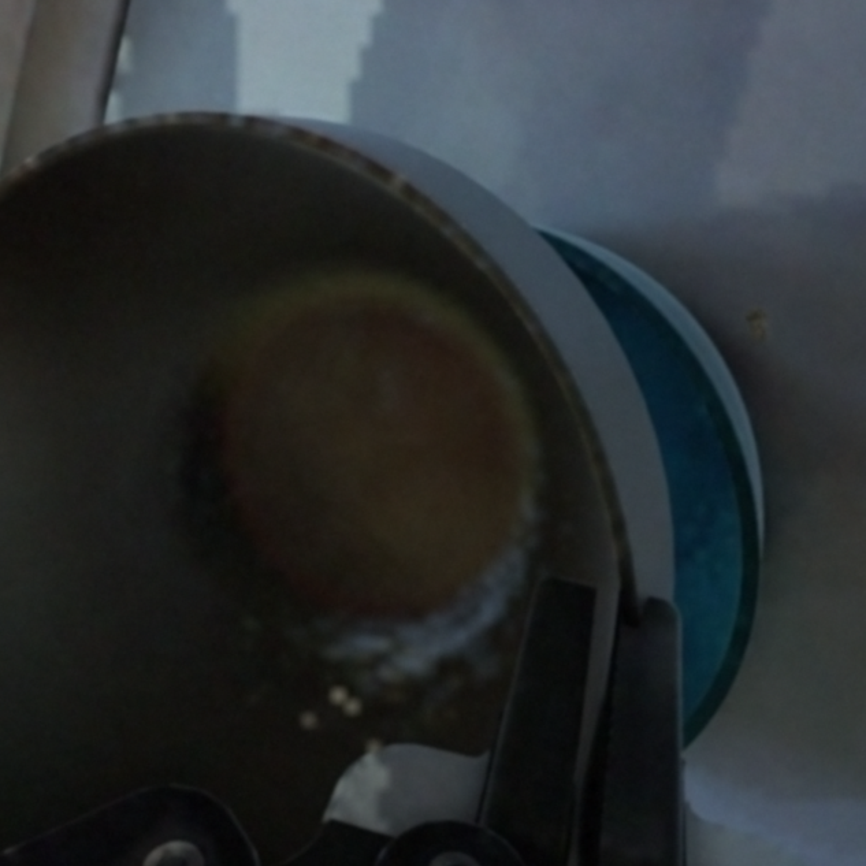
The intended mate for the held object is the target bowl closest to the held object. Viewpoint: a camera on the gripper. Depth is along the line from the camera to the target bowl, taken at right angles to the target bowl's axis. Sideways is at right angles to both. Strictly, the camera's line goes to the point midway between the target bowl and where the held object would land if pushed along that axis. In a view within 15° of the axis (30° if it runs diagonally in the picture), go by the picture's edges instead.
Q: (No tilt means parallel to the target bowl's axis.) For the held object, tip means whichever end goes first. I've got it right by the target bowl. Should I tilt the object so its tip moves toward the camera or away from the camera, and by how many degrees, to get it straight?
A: Tip toward the camera, 8°

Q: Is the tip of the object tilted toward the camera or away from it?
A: away

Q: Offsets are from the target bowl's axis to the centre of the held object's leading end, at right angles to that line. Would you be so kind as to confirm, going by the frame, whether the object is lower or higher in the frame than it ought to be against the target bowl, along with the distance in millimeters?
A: Higher, 17.2 mm
